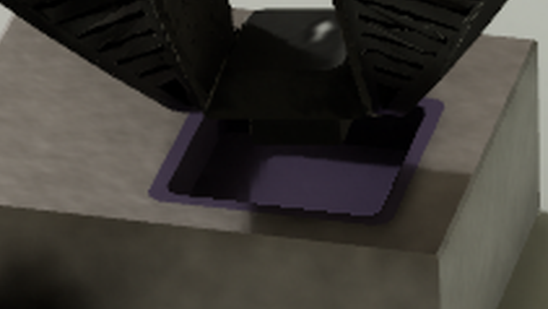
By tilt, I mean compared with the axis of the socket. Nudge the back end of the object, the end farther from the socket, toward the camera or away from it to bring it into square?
Toward the camera
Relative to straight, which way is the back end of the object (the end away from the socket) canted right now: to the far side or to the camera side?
Far side
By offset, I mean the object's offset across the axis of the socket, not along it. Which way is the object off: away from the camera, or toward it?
toward
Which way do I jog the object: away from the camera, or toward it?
away
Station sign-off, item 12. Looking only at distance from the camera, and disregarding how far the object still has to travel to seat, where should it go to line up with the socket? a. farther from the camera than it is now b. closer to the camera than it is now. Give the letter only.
a
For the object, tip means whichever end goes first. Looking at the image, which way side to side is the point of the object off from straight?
Right
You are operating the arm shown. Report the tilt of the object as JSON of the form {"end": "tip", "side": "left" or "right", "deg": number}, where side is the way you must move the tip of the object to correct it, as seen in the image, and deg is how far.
{"end": "tip", "side": "left", "deg": 5}
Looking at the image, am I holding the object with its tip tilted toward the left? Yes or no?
No
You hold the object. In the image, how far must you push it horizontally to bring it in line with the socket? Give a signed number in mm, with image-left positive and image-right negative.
+1.0 mm
